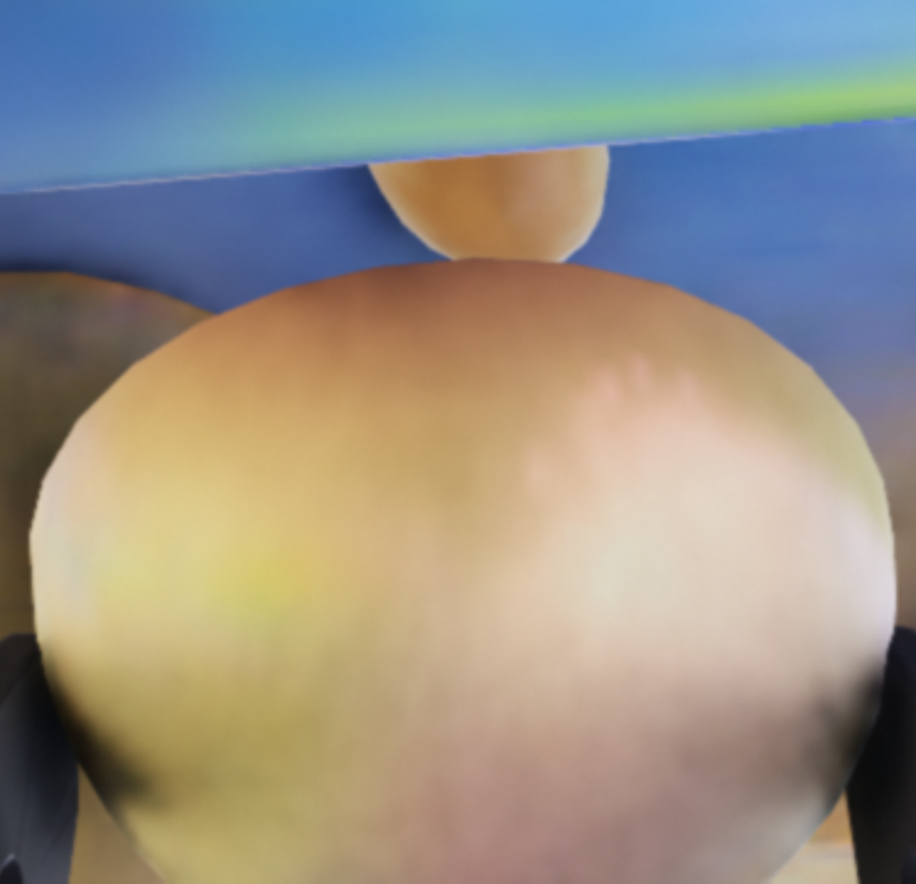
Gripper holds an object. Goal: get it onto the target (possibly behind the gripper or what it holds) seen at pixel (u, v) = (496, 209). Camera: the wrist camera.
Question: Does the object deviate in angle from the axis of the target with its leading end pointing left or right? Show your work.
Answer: Leading end at (469, 583)
20 mm back along its center line: (474, 849)
If it were straight, that would be at (503, 843)
The difference has a component of 29.5 px left
At about 17.31 px/mm, that's 29.5 / 17.31 = 1.7 mm
Its rear end leans asin(1.7 / 20) = 5° that way, so its leading end points right
=> Right
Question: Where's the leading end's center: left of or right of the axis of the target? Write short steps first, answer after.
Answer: Leading end at (469, 583), target at (496, 209)
Gap along the axis ≈ 30.2 mm
Pushed straight on, it lands at (431, 292)
Its miss has a component of 77.3 px left
Scale that way ≈ 13.05 px/mm
Offset = 77.3 / 13.05 = 5.9 mm
=> Left
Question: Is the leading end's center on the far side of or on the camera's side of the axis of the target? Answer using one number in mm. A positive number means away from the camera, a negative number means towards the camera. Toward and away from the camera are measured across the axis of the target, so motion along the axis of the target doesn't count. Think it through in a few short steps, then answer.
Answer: Leading end at (469, 583), target at (496, 209)
Gap along the axis ≈ 30.2 mm
Pushed straight on, it lands at (431, 292)
Its miss has a component of 72.4 px away from the camera
Scale that way ≈ 10.29 px/mm
Offset = 72.4 / 10.29 = 7.0 mm
=> 7.0
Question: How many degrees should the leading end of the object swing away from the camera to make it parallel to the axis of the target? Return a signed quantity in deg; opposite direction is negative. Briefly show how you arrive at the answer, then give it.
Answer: If it were straight, the object would be seen about 49° from end-on
It's seen about 50° from end-on
Its rear end leans 50 - 49 = 1° away from the camera, so its leading end points towards the camera
=> 1
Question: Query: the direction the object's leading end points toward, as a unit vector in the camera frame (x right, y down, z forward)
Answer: [-0.02, -0.71, 0.70]
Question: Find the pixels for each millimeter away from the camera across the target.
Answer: 10.7
